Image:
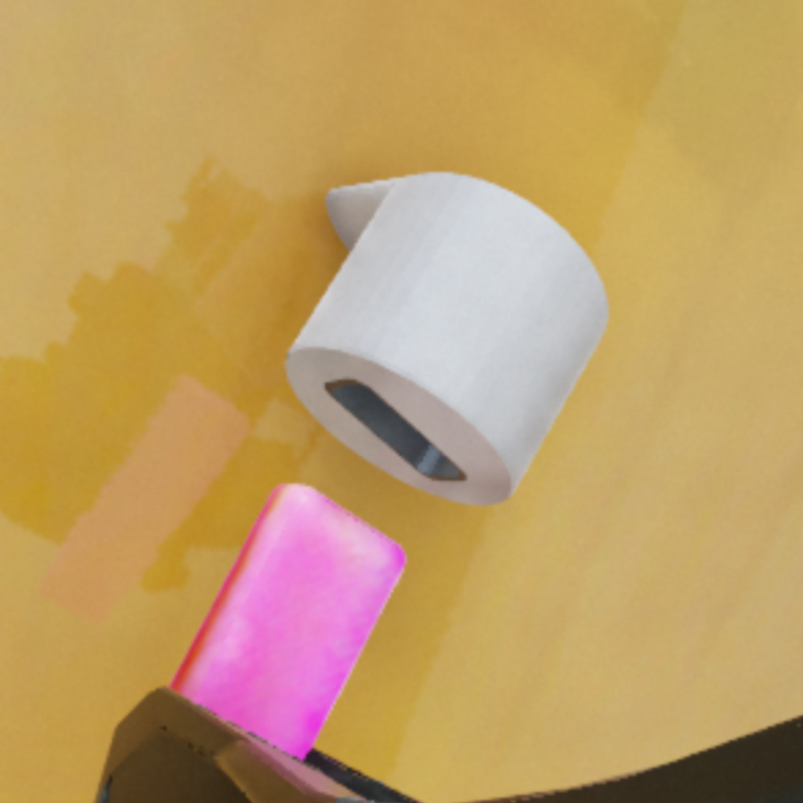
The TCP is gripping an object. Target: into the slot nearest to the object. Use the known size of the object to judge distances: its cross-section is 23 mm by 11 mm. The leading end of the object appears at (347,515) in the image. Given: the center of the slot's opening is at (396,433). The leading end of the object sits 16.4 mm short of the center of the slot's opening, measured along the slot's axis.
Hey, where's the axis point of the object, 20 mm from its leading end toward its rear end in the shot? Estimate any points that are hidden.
(287,630)

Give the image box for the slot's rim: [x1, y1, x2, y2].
[325, 382, 467, 476]

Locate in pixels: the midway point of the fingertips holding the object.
(242,708)

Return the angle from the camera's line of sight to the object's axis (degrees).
80

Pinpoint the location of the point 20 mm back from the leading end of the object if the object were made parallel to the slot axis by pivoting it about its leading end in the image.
(280,626)

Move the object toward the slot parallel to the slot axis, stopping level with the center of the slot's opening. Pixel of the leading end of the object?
(399,427)

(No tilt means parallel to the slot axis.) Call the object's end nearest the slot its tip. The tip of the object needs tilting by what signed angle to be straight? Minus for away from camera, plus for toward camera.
-4°

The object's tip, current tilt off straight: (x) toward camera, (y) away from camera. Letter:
x

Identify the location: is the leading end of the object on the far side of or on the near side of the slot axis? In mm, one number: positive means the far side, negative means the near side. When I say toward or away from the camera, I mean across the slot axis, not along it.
-3.1

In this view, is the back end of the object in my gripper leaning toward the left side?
No

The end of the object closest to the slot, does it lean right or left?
It leans left.
